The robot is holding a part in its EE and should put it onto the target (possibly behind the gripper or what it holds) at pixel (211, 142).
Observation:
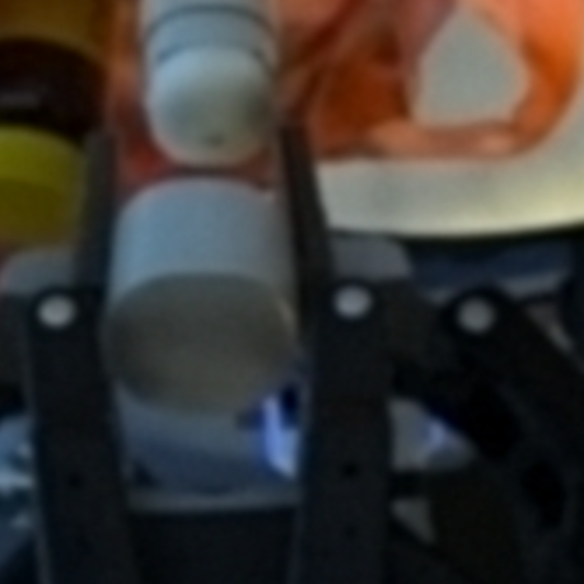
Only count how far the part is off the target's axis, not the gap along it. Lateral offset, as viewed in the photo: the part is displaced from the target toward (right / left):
Left

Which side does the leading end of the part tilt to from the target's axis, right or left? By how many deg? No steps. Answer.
0°

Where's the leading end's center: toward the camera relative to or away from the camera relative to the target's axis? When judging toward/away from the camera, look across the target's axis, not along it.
Toward

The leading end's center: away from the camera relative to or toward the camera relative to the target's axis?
Toward

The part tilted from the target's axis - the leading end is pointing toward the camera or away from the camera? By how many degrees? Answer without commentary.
18° away

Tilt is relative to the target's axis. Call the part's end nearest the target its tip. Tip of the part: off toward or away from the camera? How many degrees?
Away, 18°
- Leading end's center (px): [202, 264]
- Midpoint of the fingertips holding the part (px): [198, 158]
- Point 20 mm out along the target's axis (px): [213, 226]
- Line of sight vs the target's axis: 57°
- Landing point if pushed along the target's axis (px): [201, 132]
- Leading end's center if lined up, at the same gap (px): [214, 272]
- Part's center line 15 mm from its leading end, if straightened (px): [203, 339]
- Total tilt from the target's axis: 18°
